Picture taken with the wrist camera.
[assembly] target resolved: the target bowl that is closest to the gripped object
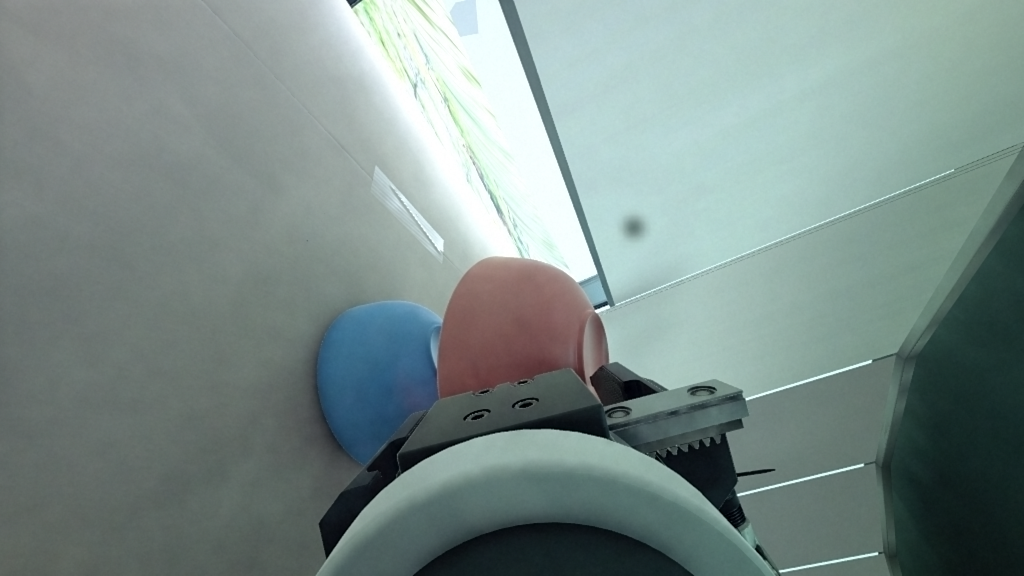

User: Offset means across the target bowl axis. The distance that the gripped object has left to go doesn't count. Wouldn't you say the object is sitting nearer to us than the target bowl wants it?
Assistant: Yes

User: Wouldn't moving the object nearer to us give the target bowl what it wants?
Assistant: No

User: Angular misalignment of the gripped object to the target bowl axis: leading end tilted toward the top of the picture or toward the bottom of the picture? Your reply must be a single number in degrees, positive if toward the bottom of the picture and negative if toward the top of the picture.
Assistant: -17

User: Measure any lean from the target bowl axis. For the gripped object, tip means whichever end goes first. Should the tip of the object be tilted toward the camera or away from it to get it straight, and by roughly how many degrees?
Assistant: Toward the camera, 16°

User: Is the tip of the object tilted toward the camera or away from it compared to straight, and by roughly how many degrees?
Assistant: Away from the camera, 16°
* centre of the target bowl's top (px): [450, 356]
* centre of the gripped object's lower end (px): [508, 357]
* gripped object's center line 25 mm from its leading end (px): [543, 357]
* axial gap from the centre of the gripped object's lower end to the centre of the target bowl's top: 53 mm
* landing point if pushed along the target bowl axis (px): [440, 384]
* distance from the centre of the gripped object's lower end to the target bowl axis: 31 mm
